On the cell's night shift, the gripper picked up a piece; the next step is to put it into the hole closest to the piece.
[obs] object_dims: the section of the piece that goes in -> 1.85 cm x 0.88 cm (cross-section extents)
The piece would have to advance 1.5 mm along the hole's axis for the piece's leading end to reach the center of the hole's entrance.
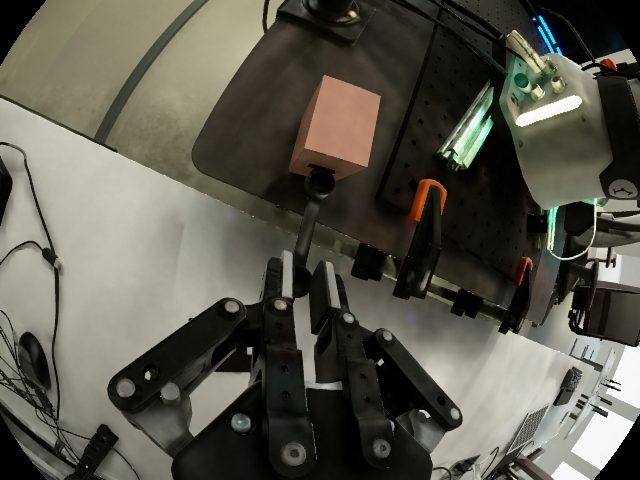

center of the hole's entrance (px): (323, 168)
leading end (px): (322, 171)
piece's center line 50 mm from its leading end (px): (305, 243)
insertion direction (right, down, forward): [0.22, -0.98, -0.03]
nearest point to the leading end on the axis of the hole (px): (322, 171)
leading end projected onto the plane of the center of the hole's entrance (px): (323, 168)
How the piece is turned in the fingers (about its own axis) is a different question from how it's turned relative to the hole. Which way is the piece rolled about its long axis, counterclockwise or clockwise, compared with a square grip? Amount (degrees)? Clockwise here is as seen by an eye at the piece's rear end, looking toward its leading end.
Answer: clockwise, 1 degree
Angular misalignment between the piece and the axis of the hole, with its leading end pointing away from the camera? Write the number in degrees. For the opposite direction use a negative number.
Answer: 14
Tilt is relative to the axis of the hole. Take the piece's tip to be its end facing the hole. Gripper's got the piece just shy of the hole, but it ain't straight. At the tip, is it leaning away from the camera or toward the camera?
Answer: Away
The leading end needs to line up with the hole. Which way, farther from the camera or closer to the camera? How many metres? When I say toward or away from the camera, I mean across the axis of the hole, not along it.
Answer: Unclear from this view: probably between 0.008 m closer and 0.004 m farther. I'd look again from closer, or from another side.
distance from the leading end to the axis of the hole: 0.000 m
